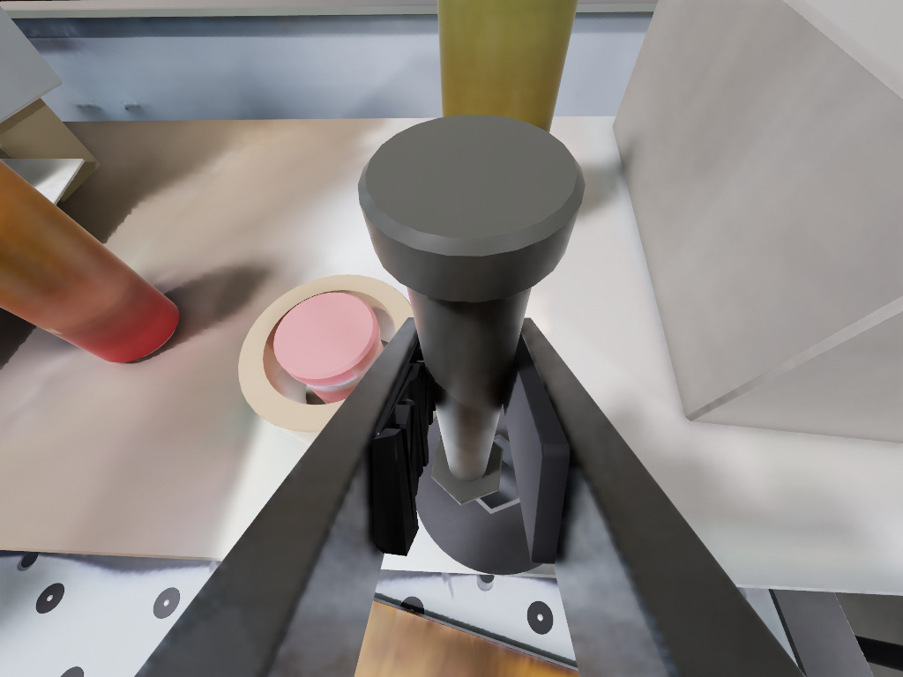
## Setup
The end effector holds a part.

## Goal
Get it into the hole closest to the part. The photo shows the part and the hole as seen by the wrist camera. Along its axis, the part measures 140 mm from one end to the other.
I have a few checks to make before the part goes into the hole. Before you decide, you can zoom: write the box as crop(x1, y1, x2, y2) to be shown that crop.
crop(330, 320, 640, 630)
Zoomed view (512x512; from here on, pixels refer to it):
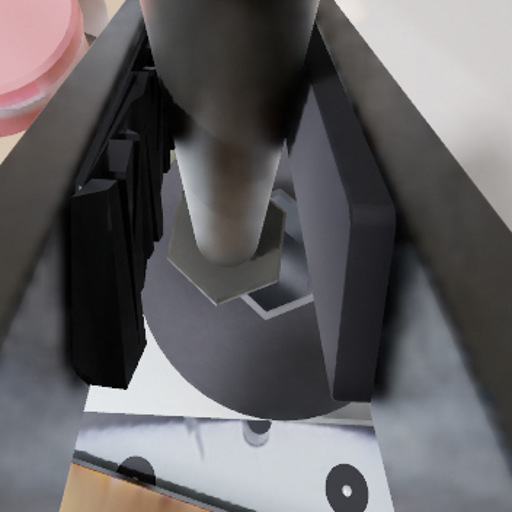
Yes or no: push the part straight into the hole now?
No. Shift the part 15.0 mm right and 2.1 mm up in the image. Then slide it straight in.
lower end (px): [227, 238]
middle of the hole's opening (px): [273, 250]
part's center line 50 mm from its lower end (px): [230, 185]
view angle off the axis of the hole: 12°
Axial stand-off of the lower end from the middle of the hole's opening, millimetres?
Unclear when looking along the axis: about 16 to 35 mm. A side view would help.
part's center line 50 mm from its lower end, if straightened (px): [229, 182]
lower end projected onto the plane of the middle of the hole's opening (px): [226, 257]
